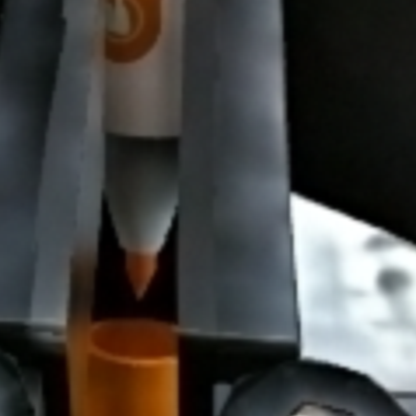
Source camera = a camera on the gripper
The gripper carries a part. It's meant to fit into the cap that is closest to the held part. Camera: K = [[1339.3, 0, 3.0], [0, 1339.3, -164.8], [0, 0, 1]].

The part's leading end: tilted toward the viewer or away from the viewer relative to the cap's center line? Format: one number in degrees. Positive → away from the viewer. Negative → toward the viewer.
1.1

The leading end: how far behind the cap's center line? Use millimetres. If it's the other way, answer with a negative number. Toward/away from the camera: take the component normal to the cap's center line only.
2

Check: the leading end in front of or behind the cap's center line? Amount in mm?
Behind, 2 mm
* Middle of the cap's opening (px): [138, 339]
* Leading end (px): [139, 302]
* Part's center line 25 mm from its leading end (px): [146, 20]
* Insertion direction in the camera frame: [-0.02, 1.00, 0.02]
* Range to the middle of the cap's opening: 12.5 cm
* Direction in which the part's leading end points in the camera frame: [-0.02, 1.00, 0.04]
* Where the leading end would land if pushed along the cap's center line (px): [138, 329]
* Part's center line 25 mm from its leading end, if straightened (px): [145, 19]
